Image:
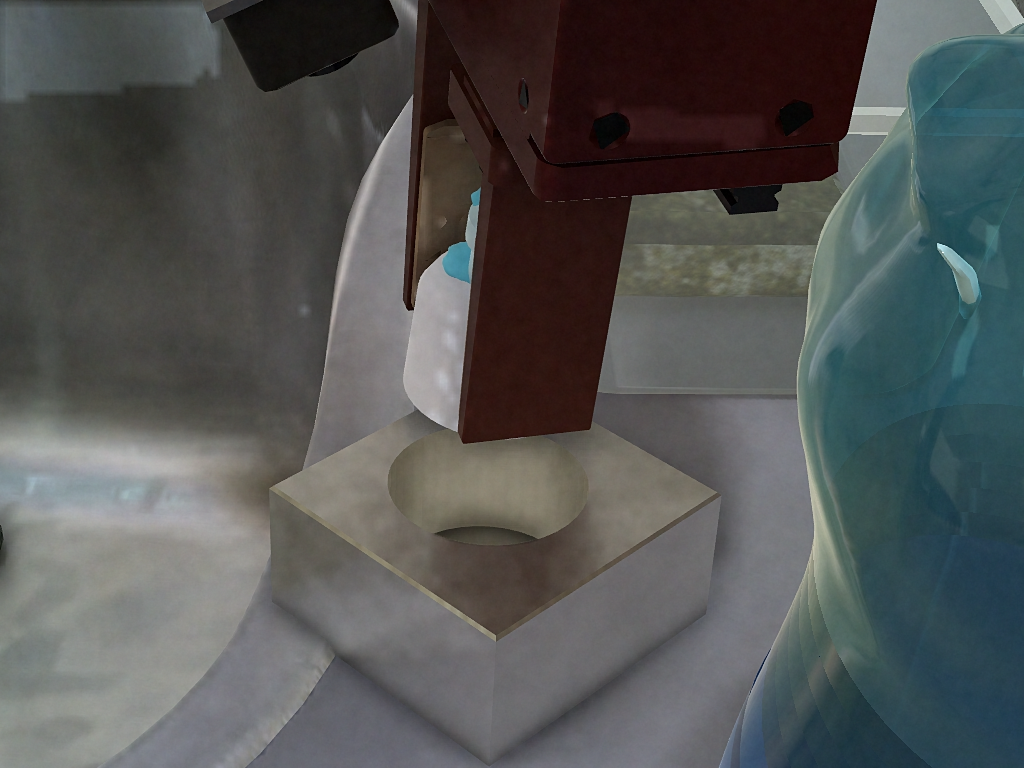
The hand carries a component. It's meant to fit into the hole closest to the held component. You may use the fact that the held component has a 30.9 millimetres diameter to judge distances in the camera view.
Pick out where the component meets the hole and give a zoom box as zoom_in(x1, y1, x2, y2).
zoom_in(320, 130, 730, 540)
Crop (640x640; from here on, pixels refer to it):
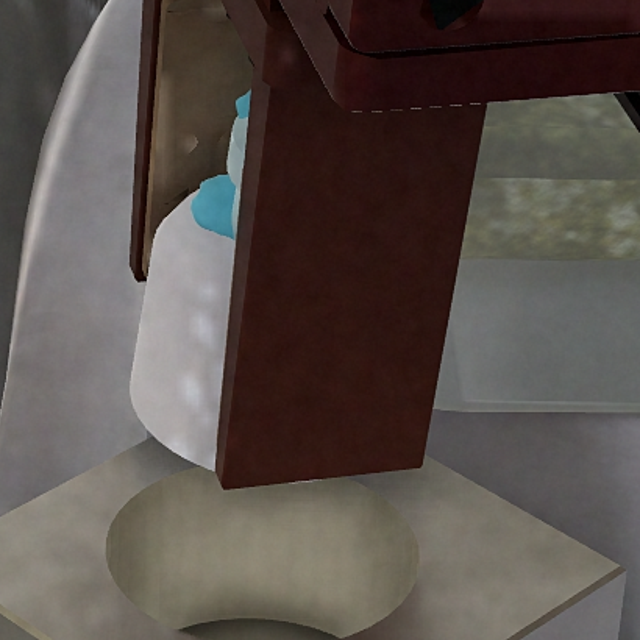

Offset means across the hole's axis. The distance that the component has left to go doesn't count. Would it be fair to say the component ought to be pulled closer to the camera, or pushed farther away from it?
pulled

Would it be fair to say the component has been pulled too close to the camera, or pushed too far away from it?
pushed

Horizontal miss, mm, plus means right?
-1.2 mm

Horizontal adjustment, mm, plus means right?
1.2 mm

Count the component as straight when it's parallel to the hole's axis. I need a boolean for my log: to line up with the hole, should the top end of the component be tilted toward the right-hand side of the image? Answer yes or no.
no

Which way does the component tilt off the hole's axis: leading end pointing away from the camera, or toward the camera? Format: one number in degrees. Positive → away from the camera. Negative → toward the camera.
+2

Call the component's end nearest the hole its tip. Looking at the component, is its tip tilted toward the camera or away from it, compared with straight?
away

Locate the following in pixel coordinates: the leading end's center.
(260,401)

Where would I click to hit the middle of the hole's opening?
(262,550)

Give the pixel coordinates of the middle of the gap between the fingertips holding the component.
(271,356)

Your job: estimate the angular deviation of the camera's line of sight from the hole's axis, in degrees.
54 degrees

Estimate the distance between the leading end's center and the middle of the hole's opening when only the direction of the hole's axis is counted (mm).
2.9 mm

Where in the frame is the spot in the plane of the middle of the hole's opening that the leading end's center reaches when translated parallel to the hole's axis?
(259,421)
